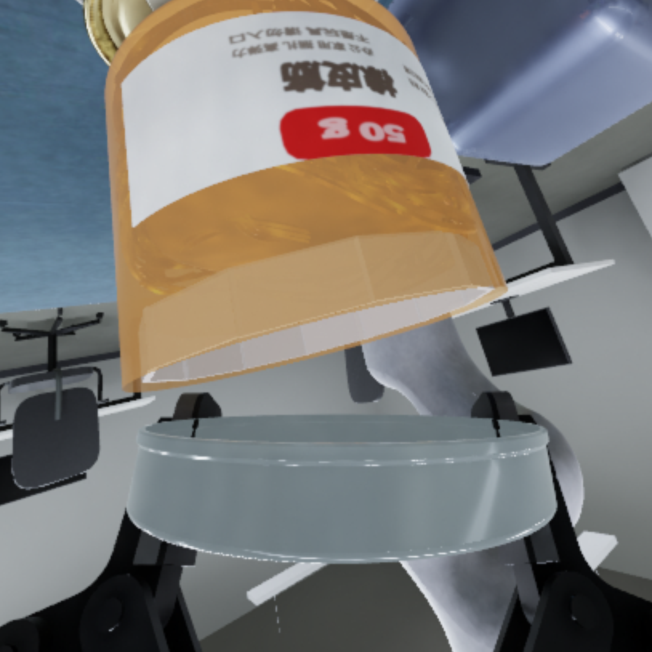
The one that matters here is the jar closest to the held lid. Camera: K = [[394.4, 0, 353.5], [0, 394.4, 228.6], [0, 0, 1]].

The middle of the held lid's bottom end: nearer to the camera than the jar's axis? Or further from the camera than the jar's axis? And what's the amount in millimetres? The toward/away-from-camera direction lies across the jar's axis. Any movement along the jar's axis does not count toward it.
Can't tell exactly from this view: somewhere between 5 mm nearer and 13 mm further. A closer look or another angle would help.
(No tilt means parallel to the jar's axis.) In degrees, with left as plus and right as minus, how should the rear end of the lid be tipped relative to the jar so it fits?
-14.5°
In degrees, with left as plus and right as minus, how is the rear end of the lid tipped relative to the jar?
+14.5°
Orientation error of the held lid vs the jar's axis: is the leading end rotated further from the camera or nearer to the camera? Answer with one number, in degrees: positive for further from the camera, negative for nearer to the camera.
2.5
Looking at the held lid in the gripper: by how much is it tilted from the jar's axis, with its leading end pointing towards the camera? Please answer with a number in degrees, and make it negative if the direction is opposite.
-2.5
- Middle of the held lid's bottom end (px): (344, 422)
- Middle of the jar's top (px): (327, 338)
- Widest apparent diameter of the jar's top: 360 px
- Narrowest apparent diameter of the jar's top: 34 px
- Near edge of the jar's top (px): (323, 315)
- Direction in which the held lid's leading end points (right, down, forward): [0.00, -0.92, 0.39]
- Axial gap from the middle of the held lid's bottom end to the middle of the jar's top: 19 mm
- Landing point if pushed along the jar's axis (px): (326, 341)
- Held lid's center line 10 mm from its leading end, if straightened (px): (355, 470)
